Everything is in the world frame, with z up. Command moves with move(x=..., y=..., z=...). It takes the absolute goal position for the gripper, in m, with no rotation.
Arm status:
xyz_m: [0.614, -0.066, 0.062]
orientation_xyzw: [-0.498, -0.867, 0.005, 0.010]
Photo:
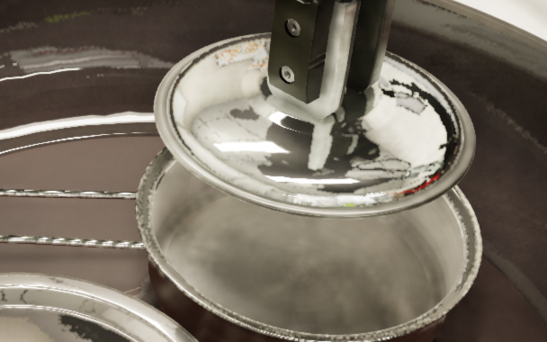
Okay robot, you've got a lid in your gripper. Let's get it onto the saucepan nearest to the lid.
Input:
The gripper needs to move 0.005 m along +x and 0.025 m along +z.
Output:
move(x=0.619, y=-0.066, z=0.087)
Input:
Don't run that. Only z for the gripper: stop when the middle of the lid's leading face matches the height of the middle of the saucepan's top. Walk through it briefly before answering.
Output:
Now at [0.614, -0.066, 0.062]
Move by [0.000, 0.000, -0.013]
x: 0.614 + 0.000 = 0.614
y: -0.066 + 0.000 = -0.066
z: 0.062 - 0.013 = 0.049
Final answer: move(x=0.614, y=-0.066, z=0.049)
